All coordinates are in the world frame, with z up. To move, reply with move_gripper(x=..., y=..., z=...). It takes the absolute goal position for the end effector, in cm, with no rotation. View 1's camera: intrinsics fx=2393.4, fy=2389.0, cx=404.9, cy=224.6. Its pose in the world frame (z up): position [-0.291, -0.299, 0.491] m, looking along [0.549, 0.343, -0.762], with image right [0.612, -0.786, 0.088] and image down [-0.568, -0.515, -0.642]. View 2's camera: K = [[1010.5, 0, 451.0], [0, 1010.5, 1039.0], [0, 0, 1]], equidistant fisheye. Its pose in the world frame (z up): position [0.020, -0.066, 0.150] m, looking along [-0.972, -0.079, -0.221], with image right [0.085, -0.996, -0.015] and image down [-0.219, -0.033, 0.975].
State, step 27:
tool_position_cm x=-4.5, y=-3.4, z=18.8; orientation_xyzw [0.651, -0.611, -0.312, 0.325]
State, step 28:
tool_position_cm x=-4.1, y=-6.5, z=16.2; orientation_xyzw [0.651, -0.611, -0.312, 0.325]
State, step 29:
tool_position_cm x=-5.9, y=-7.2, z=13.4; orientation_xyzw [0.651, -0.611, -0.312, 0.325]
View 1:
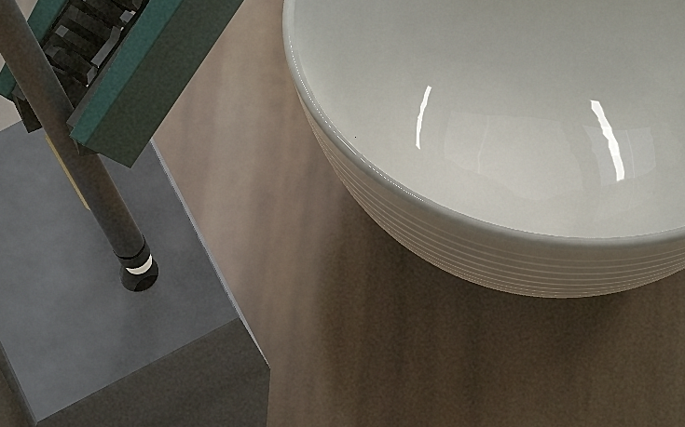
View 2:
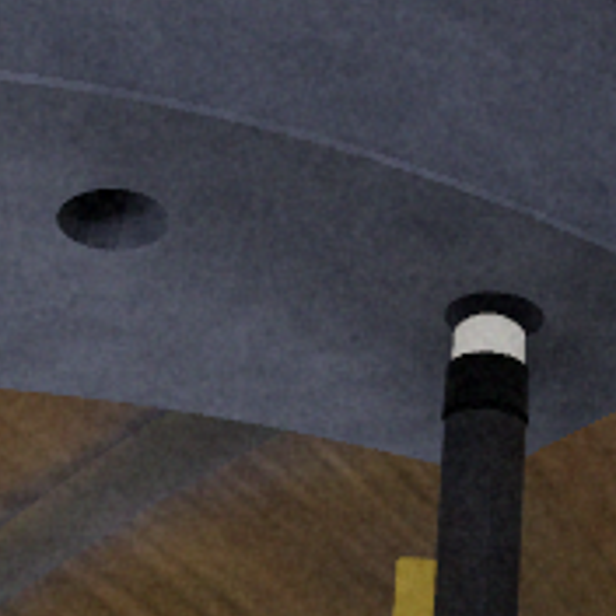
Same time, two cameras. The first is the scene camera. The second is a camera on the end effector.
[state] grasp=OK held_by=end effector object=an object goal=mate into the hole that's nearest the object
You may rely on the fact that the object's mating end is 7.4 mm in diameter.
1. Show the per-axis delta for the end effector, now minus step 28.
x=-1.8, y=-0.7, z=-2.8
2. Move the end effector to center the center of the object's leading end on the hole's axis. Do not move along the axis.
move_gripper(x=-6.0, y=-7.2, z=13.3)
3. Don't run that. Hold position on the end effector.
move_gripper(x=-5.9, y=-7.2, z=13.4)
